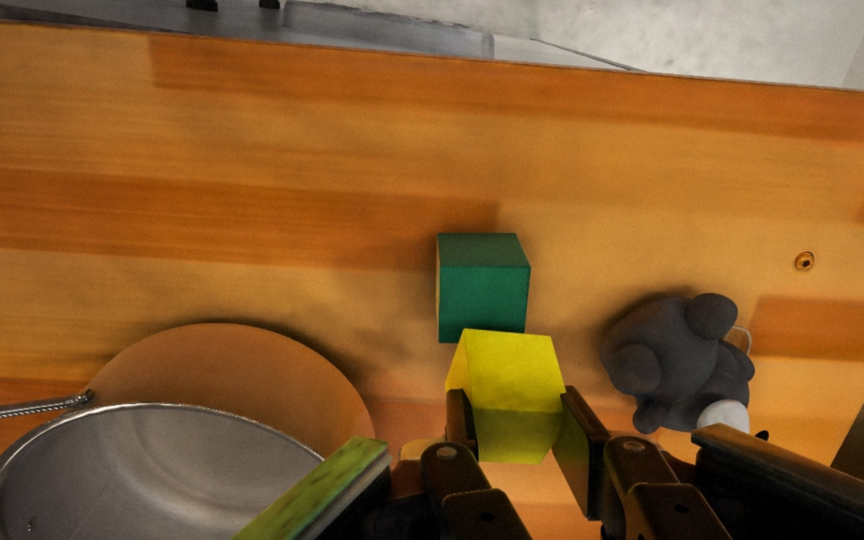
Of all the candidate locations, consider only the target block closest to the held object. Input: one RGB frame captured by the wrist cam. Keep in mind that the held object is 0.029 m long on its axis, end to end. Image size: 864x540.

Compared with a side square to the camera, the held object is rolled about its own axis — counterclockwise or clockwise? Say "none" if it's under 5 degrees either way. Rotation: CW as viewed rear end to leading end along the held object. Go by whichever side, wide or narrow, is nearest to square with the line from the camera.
Clockwise
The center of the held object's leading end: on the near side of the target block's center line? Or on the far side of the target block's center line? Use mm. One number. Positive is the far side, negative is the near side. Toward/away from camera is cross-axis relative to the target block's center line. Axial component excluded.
18
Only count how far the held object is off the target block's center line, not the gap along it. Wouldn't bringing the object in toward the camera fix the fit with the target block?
Yes
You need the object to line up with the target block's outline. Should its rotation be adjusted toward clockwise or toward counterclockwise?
It should be adjusted toward counterclockwise.
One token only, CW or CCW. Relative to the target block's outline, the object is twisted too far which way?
CW
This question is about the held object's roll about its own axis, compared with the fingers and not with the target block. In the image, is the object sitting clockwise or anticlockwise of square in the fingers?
clockwise
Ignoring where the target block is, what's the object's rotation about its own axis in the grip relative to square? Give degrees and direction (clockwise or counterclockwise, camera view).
10° clockwise
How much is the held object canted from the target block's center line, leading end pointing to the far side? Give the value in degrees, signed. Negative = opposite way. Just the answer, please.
-16
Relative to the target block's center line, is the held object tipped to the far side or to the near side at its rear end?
Far side
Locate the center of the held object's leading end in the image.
(495, 359)
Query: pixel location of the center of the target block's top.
(483, 306)
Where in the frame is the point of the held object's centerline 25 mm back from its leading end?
(507, 425)
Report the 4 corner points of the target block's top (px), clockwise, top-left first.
(439, 265), (532, 266), (524, 344), (437, 344)
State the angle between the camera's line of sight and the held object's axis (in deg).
52 degrees
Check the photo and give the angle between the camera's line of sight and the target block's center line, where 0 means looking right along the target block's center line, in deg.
30 degrees
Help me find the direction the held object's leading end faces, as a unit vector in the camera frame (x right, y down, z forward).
[-0.05, -0.67, 0.74]
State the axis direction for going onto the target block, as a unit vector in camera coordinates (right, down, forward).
[-0.03, -0.44, 0.90]
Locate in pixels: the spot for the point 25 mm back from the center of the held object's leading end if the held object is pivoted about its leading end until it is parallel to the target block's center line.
(506, 409)
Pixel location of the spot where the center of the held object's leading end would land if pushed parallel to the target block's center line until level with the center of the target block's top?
(493, 349)
